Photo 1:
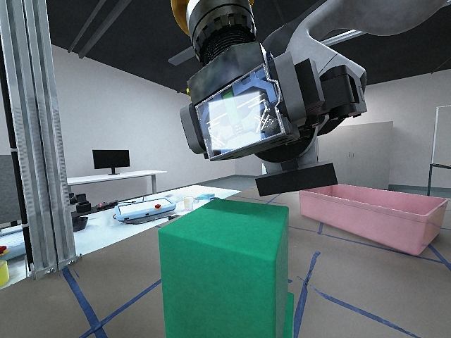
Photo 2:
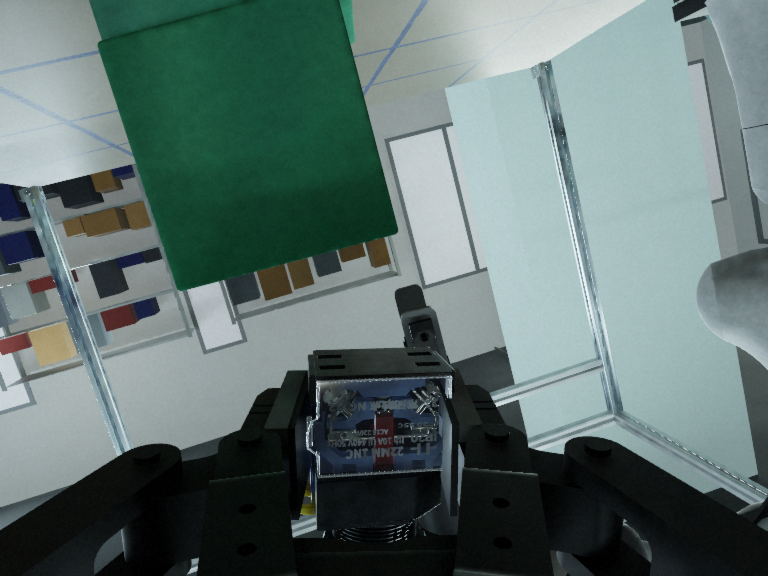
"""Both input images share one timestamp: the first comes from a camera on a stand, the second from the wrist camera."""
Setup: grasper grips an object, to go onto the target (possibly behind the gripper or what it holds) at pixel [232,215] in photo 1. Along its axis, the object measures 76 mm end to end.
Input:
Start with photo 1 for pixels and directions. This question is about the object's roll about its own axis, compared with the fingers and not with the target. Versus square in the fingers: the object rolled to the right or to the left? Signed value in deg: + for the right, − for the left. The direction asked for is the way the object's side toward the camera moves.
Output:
-7
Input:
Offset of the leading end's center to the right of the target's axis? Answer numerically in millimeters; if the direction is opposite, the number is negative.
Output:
11
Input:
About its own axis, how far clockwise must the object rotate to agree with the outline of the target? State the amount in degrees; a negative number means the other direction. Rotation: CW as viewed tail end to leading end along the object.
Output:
-7
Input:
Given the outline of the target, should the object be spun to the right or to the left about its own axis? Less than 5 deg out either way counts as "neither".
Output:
right
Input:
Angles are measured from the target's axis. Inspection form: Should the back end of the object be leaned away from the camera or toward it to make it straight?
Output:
The back end should be leaned 6° toward the camera.
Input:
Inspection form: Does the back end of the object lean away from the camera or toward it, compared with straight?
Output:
The back end leans 6° away from the camera.
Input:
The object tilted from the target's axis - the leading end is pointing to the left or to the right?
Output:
right
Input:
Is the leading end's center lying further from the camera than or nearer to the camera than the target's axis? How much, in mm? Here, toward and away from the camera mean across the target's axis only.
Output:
nearer, 3 mm
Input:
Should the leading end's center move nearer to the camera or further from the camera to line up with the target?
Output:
further
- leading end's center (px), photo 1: (255,150)
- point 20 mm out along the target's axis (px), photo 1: (231,174)
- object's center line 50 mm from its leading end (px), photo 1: (226,44)
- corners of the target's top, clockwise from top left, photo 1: (155,228), (215,197), (289,206), (275,259)
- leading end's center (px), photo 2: (377,360)
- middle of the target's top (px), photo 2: (301,252)
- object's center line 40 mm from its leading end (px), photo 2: (377,508)
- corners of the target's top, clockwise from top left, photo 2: (175,293), (232,265), (391,223), (400,233)
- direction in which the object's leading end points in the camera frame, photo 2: [0.01, -0.99, -0.13]
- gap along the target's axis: 31 mm
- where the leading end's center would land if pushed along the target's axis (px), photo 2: (345,241)
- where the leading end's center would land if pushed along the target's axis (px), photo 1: (255,218)
